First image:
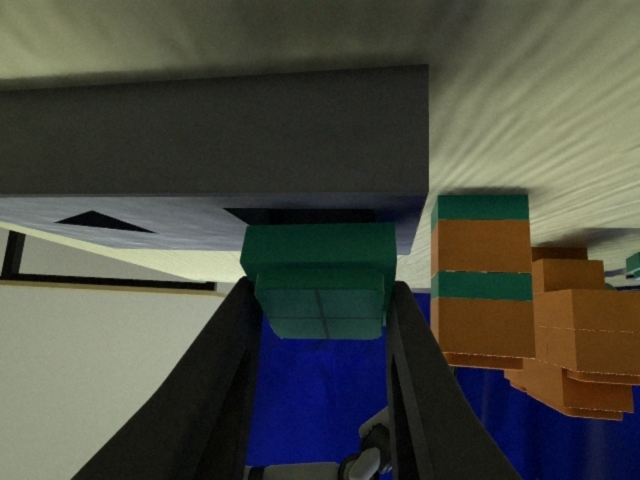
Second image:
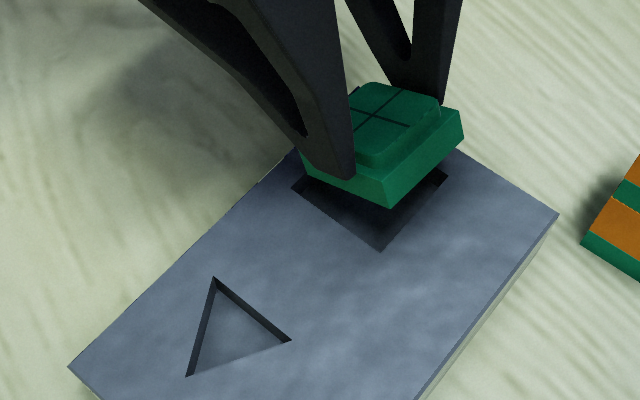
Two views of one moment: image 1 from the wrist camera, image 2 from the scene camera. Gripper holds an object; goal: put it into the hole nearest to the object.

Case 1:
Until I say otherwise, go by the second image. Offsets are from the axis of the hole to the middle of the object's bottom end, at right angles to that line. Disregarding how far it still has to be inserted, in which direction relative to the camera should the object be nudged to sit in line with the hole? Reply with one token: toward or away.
toward
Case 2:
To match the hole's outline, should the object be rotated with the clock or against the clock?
against
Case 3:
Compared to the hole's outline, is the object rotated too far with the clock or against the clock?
with
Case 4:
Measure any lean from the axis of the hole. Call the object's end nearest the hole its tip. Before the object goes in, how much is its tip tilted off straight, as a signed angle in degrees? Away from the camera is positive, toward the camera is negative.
-17°
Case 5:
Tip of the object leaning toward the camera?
Yes
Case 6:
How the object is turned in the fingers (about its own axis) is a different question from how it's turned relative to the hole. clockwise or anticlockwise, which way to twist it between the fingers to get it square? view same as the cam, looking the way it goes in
clockwise
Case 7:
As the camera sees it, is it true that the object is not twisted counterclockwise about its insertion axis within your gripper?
No
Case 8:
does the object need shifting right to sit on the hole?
no
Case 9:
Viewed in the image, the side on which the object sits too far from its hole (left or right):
Right
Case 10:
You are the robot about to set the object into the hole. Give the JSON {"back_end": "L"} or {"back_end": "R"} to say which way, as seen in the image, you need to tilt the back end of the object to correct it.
{"back_end": "R"}
